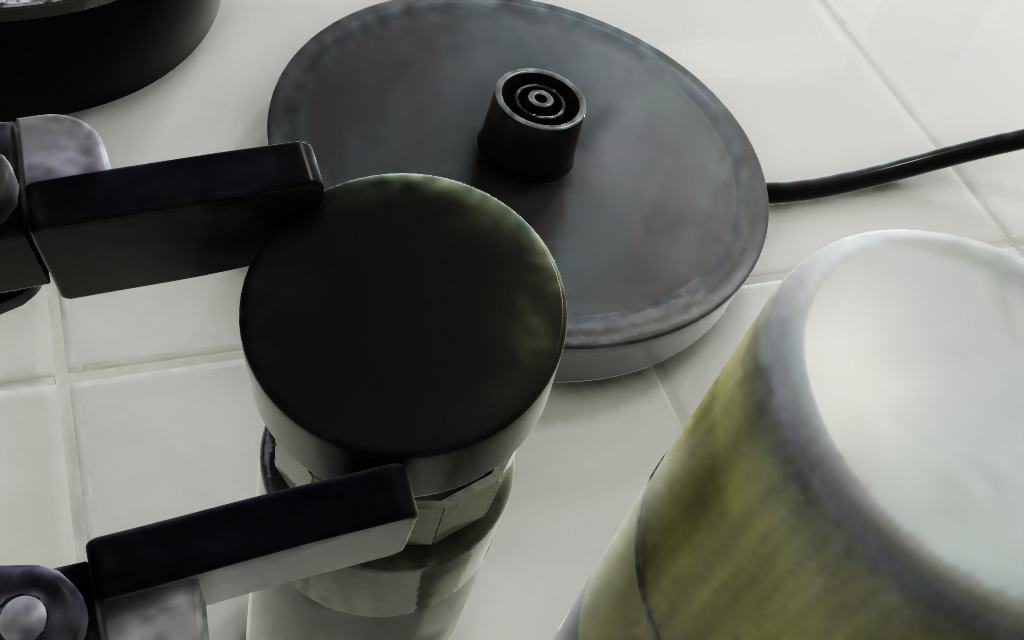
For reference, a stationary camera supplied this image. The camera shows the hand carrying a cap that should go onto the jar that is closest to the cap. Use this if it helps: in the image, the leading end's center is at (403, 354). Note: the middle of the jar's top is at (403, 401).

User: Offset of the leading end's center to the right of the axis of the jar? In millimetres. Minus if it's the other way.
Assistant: -1.5

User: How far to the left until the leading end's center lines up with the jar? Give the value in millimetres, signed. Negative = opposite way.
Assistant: -1.5

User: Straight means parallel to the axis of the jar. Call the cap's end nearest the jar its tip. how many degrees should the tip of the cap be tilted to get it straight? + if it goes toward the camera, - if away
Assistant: +8°

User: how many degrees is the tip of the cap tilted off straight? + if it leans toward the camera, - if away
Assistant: -8°

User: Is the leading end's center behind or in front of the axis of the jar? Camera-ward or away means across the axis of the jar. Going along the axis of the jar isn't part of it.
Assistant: in front

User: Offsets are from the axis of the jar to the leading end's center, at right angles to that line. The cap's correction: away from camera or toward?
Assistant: Away from the camera.

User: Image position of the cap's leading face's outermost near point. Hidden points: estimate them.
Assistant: (371, 497)

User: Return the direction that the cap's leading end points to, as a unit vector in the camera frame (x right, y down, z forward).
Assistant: [-0.11, 0.52, 0.85]

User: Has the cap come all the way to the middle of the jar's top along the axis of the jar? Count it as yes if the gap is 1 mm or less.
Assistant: no

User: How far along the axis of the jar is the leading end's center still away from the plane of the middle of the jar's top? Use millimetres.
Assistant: 13.0 mm

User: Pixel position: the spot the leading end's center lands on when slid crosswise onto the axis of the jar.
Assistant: (415, 351)

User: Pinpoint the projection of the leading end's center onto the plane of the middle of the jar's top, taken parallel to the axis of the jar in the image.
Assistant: (392, 404)

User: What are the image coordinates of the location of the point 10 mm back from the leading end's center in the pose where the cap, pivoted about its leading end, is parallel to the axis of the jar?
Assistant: (413, 311)
